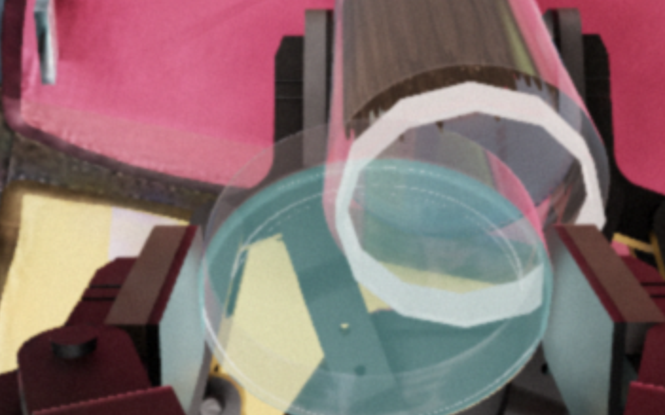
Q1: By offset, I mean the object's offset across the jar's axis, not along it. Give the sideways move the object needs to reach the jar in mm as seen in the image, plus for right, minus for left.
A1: +17.2 mm

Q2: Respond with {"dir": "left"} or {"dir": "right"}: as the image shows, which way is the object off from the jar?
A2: {"dir": "left"}

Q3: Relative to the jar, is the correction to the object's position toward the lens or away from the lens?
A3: Away from the lens

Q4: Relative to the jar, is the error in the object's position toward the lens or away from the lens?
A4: Toward the lens

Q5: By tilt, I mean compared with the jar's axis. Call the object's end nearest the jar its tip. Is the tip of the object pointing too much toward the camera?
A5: Yes

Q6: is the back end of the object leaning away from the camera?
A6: yes

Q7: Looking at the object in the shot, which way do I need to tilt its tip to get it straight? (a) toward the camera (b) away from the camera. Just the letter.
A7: b
